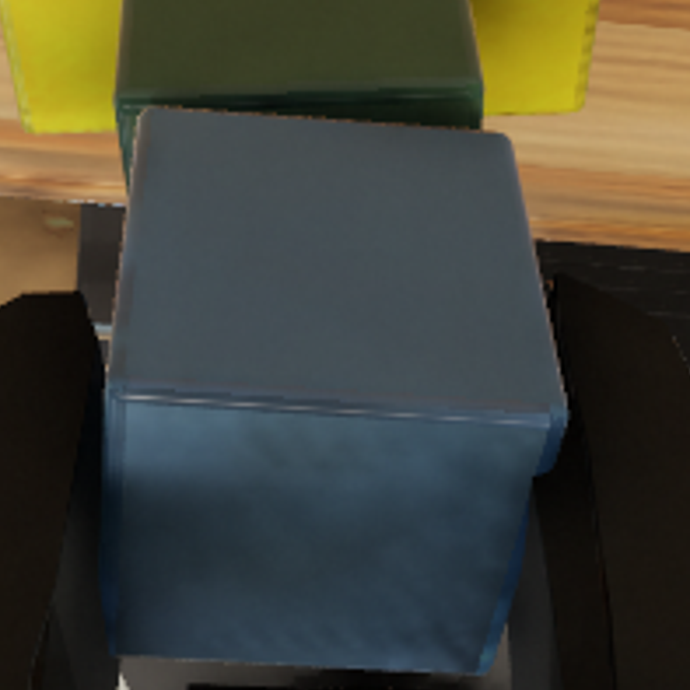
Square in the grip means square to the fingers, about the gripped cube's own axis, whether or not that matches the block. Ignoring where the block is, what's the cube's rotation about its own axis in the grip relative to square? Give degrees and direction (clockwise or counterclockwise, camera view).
8° clockwise

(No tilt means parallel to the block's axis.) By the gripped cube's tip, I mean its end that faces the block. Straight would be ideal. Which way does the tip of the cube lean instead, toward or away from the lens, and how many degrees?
Away from the lens, 6°

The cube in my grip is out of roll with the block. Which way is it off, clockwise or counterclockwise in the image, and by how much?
Clockwise, by 7°.
